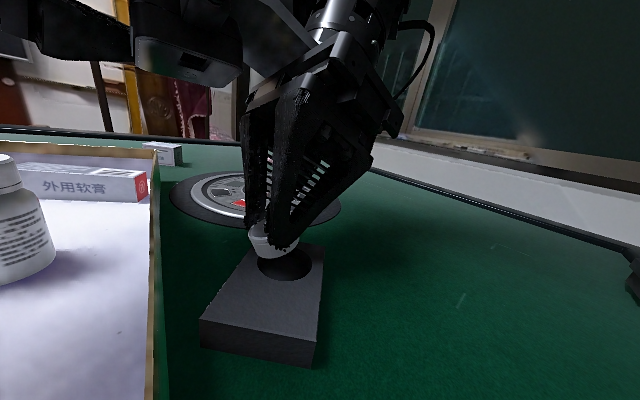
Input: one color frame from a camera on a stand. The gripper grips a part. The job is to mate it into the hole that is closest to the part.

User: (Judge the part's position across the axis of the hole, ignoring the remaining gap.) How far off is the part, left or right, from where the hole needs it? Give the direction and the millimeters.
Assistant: 6 mm left
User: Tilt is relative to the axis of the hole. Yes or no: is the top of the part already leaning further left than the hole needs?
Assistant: yes
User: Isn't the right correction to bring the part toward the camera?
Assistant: Yes
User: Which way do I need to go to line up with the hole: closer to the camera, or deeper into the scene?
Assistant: Closer to the camera.
